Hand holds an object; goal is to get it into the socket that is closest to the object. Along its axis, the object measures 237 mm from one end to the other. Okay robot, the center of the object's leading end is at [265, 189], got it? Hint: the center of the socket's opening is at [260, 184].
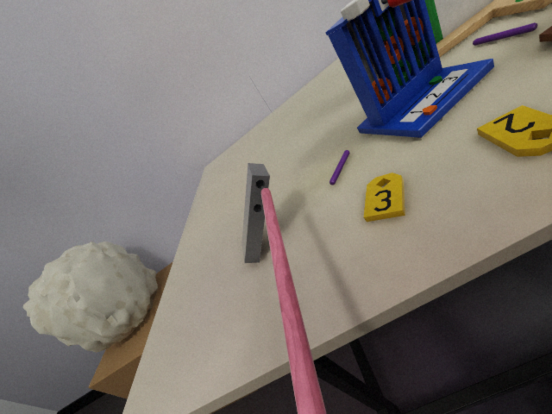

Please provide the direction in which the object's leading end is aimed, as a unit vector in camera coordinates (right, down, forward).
[-0.13, -0.48, 0.87]
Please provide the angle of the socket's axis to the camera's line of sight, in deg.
23.7°
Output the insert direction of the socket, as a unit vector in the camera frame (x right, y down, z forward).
[-0.21, -0.46, 0.86]
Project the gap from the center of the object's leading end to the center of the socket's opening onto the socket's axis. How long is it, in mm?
Unclear at this size: probably 8 to 34 mm. A closer look would settle it.
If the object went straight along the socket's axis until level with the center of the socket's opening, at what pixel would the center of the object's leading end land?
[262, 184]
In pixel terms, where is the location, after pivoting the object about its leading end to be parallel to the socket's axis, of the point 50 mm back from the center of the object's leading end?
[275, 212]
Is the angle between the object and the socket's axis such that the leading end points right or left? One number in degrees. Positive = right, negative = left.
4.7
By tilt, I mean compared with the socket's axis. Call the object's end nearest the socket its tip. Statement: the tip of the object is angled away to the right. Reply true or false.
true
